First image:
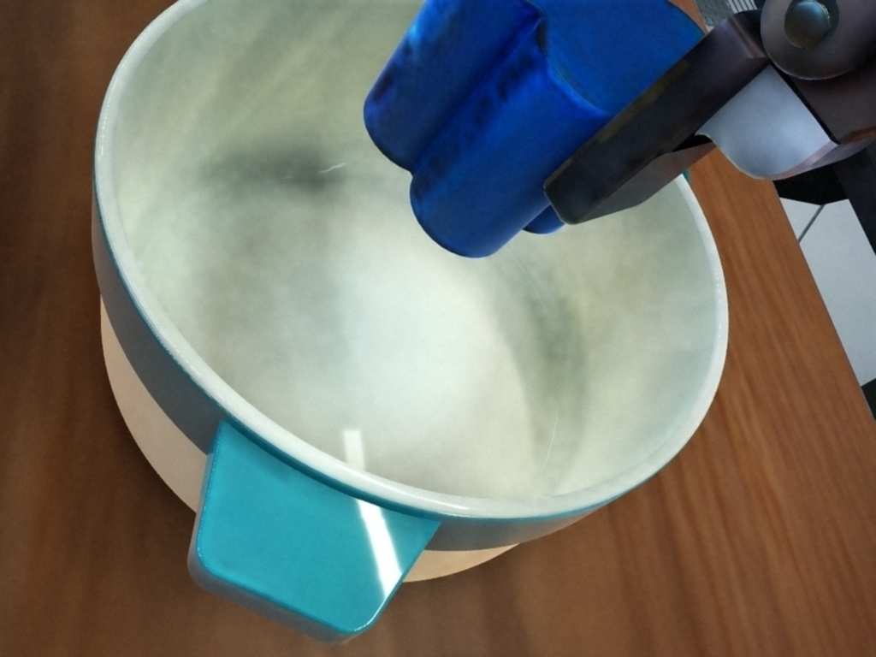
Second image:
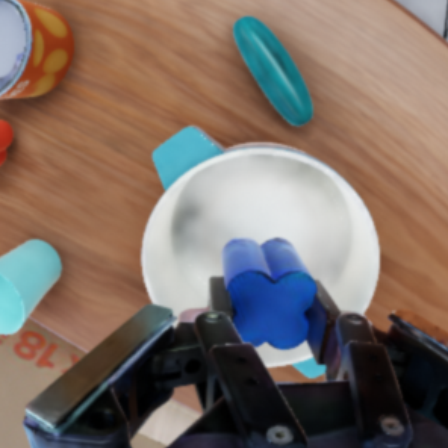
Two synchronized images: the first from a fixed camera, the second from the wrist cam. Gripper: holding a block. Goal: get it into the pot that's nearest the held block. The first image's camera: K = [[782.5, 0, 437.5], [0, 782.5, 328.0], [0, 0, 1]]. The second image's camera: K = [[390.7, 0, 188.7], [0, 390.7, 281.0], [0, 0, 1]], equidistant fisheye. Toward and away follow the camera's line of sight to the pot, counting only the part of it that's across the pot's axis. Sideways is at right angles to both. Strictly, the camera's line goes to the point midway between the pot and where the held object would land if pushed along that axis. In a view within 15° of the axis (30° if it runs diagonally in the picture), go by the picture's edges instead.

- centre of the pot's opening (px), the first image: x=453, y=190
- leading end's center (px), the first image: x=470, y=159
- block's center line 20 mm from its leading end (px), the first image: x=531, y=91
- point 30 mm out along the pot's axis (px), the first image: x=526, y=68
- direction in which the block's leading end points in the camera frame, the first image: [-0.46, 0.38, 0.80]
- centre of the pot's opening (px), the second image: x=260, y=272
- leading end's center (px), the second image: x=257, y=272
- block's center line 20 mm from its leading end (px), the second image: x=263, y=290
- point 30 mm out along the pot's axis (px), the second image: x=259, y=300
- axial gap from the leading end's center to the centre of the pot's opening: 5.9 mm
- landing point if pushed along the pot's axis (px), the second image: x=257, y=267
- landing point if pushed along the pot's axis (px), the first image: x=458, y=180

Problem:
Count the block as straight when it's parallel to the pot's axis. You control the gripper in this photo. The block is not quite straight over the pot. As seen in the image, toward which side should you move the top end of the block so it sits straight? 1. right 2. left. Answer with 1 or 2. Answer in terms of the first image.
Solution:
2

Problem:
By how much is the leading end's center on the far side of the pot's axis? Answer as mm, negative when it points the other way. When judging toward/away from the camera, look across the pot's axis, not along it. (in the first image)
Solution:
+3.0

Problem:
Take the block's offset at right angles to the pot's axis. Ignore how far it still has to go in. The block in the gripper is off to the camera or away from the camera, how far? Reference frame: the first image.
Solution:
Away from the camera, 3.0 mm.

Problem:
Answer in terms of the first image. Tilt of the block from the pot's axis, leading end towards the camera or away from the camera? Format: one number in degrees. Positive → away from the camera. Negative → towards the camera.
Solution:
+3.1

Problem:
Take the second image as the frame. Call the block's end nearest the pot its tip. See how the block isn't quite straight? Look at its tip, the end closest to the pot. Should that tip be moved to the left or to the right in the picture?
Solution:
Right

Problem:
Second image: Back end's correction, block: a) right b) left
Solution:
b

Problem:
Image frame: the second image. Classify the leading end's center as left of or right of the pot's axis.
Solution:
left
